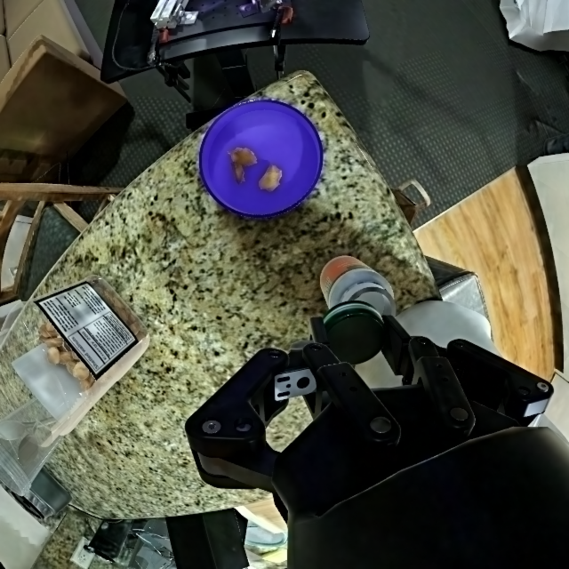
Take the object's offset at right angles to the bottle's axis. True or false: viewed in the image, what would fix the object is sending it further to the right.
True

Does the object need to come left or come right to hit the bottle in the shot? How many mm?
Right, 17.2 mm

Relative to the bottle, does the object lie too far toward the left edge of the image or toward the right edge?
It lies too far toward the left edge.

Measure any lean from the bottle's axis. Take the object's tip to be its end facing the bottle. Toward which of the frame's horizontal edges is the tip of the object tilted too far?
Toward the top edge

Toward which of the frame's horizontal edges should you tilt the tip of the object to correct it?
Toward the bottom edge

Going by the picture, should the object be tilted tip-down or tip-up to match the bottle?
tip-down

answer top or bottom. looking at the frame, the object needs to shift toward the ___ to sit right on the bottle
top

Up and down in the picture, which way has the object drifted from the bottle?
Down
